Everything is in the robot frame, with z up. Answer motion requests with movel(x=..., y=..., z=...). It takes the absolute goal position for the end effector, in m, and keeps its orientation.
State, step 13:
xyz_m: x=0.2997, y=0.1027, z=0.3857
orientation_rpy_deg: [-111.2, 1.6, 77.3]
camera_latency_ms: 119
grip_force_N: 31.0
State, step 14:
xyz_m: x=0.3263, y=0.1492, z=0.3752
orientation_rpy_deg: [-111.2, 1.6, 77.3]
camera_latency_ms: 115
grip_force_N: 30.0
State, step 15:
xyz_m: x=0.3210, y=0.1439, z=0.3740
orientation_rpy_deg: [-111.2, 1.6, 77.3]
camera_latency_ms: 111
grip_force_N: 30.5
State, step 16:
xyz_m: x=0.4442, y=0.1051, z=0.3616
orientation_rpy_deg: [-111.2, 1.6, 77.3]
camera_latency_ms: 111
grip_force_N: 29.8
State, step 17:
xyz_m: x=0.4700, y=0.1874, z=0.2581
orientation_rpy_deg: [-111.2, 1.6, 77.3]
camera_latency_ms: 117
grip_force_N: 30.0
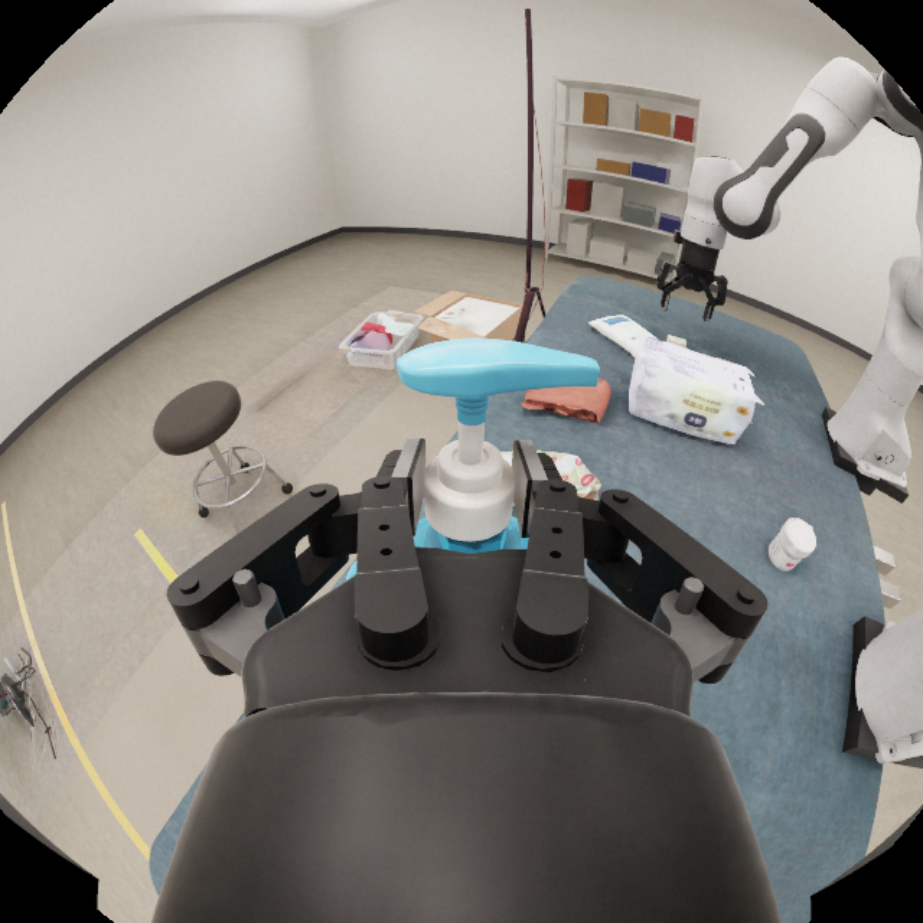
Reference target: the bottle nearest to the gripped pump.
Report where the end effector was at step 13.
x=0.2997, y=0.1027, z=0.3857
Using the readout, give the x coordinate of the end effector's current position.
0.4700
